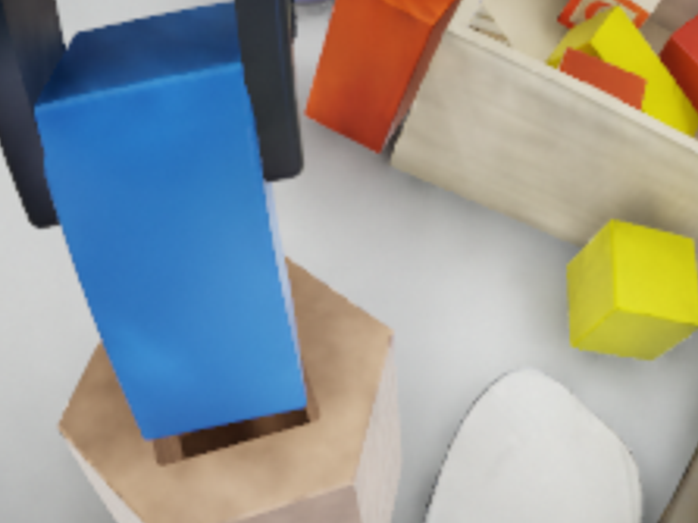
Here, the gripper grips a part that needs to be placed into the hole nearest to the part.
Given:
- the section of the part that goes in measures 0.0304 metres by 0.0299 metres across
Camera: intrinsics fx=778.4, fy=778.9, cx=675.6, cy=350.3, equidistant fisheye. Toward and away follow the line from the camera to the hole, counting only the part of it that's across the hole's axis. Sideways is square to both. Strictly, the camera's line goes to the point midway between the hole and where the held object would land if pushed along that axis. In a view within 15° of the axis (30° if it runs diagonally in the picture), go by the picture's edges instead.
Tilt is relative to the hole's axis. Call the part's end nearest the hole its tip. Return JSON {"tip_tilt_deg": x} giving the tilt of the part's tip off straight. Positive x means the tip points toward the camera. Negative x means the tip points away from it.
{"tip_tilt_deg": 9}

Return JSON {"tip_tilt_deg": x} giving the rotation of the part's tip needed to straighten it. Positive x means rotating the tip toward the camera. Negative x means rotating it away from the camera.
{"tip_tilt_deg": -9}

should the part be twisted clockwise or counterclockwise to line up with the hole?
counterclockwise
